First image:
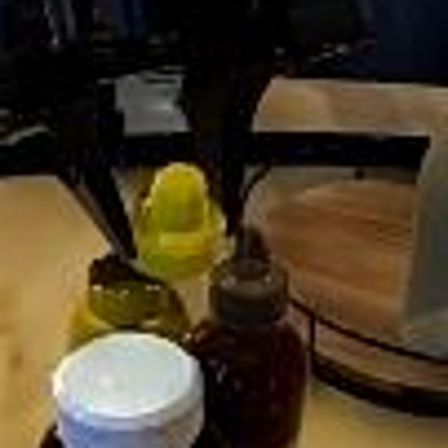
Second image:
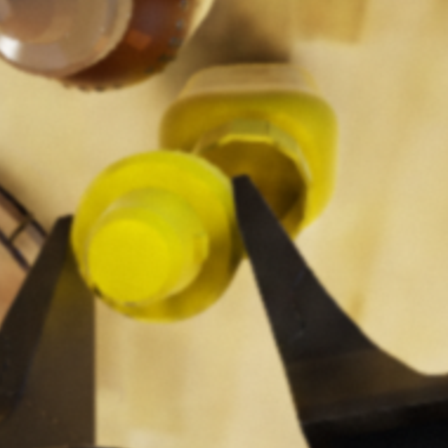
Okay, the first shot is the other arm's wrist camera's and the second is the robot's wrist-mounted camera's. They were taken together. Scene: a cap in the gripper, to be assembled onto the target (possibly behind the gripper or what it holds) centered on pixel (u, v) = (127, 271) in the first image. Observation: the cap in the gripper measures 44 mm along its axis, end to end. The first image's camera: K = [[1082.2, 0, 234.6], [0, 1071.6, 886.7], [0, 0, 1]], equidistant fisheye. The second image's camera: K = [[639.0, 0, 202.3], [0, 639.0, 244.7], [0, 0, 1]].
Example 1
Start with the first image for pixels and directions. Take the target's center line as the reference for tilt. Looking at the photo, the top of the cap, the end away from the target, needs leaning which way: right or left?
left
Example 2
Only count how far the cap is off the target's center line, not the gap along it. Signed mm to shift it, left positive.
18.6 mm
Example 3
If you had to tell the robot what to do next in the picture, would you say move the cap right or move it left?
I'd say move it left.
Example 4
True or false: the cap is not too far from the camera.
False
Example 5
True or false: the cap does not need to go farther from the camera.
True
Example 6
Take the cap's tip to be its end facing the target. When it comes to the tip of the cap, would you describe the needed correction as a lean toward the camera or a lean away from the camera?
Toward
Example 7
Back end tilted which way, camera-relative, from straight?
Toward the camera.
